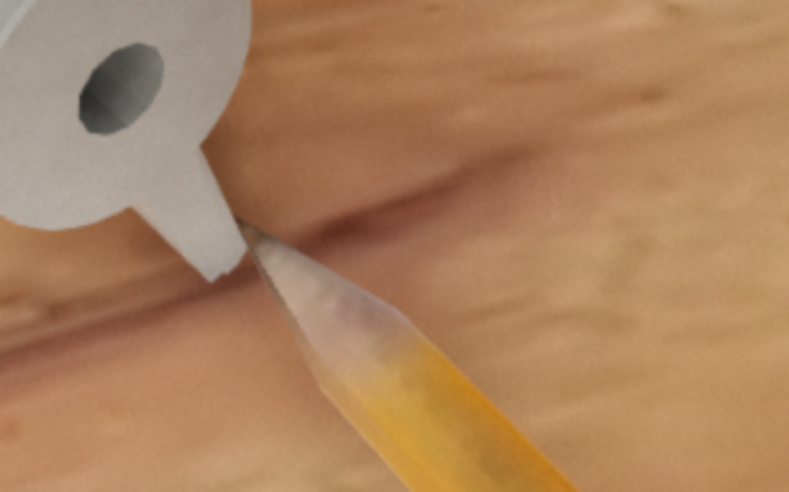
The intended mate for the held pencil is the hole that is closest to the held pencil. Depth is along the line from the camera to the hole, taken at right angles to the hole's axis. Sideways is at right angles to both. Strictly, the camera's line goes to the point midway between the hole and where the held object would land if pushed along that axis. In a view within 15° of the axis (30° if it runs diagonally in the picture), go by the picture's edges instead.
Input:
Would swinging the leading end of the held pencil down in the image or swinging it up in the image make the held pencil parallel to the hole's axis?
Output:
down
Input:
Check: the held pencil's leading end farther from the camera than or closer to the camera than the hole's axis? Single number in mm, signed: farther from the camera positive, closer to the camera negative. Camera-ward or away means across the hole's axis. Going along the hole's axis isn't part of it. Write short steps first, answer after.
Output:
Leading end at [232, 214], hole at [122, 90]
Gap along the axis ≈ 14.3 mm
Pushed straight in, it lands at [116, 112]
Its miss has a component of 10.9 px farther from the camera
Scale that way ≈ 7.63 px/mm
Offset = 10.9 / 7.63 = 1.4 mm
So: 1.4
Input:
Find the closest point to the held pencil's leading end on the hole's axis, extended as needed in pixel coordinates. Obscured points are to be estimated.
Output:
[239, 191]
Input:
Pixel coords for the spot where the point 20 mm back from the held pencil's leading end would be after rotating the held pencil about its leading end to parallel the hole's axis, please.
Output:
[450, 407]
